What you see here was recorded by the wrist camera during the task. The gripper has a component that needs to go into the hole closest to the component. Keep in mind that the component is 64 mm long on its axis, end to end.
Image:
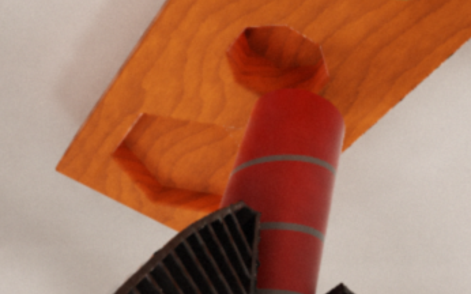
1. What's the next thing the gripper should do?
Move the component 9.4 mm to the left and 2.3 mm nearer to the camera. Then push it straight in.
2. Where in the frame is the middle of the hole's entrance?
(276, 65)
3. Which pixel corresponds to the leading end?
(298, 119)
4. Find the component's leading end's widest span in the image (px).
95 px
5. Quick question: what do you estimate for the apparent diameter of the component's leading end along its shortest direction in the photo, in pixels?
64 px
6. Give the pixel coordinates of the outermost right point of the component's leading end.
(344, 132)
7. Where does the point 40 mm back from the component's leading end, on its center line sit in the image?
(261, 265)
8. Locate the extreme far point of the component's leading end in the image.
(289, 149)
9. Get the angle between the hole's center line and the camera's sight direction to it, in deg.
44.4°
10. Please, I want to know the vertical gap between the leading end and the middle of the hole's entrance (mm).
14.1 mm
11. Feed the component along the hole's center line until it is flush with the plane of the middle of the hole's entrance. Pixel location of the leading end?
(308, 81)
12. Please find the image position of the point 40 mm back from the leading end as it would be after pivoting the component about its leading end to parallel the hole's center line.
(261, 264)
